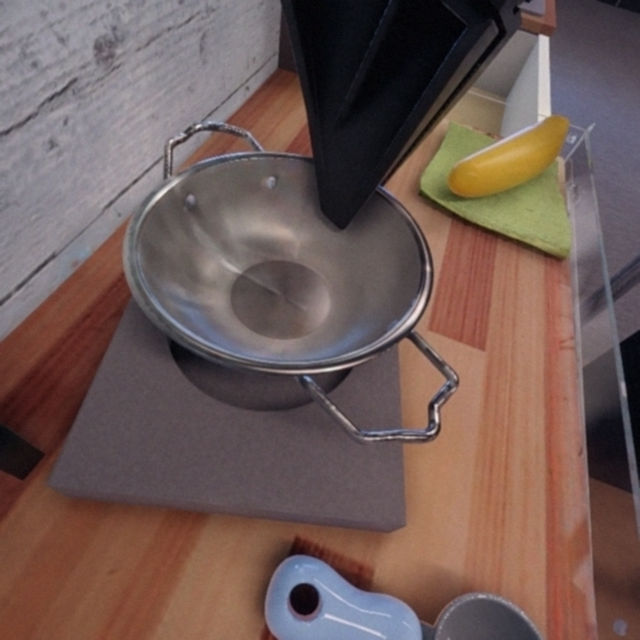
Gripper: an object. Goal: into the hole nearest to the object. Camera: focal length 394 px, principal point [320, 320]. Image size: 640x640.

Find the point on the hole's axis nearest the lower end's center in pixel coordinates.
[270, 296]
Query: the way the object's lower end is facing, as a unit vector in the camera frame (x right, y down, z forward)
[-0.15, 0.58, 0.80]
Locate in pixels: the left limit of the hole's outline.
[168, 308]
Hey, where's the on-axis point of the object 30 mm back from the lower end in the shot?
[287, 239]
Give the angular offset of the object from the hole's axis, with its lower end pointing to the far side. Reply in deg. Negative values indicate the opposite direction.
-1
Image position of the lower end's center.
[281, 298]
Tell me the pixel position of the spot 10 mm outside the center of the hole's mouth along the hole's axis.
[270, 304]
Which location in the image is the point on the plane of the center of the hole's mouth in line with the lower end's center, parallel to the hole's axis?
[278, 319]
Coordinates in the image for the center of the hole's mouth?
[268, 318]
